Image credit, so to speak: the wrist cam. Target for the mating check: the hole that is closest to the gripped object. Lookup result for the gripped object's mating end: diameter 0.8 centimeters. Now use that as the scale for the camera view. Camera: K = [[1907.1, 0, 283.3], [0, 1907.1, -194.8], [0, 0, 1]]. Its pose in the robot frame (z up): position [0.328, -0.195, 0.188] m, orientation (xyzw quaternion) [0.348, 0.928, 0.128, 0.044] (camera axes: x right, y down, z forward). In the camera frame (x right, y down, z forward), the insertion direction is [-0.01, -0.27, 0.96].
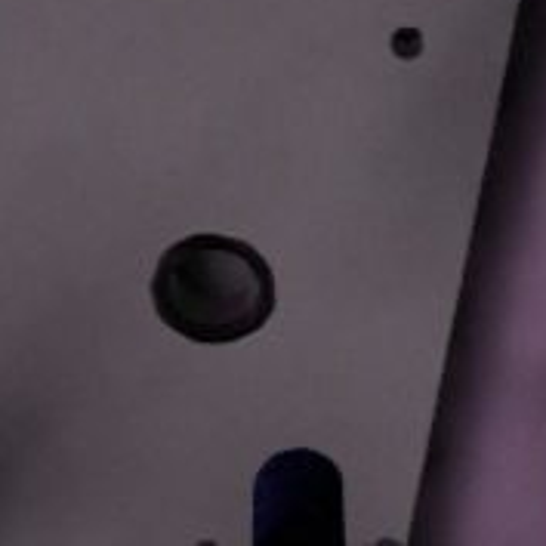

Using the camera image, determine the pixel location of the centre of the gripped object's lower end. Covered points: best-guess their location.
(298, 484)
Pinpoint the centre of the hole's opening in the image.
(213, 289)
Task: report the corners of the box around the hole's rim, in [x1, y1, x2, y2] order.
[168, 249, 258, 329]
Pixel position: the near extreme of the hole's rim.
(213, 249)
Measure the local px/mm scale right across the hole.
9.9
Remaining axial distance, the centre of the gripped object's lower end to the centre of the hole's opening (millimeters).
24.5 mm
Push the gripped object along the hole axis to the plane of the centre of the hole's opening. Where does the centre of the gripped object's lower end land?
(294, 337)
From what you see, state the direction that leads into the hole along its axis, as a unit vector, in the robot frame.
[0.00, 0.00, -1.00]
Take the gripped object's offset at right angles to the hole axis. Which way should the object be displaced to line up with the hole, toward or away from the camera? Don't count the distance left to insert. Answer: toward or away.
toward
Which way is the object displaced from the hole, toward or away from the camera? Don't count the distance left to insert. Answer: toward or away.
away
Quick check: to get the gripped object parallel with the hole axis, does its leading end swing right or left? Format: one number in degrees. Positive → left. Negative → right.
1
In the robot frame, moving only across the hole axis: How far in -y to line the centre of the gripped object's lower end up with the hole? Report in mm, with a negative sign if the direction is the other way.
9.6
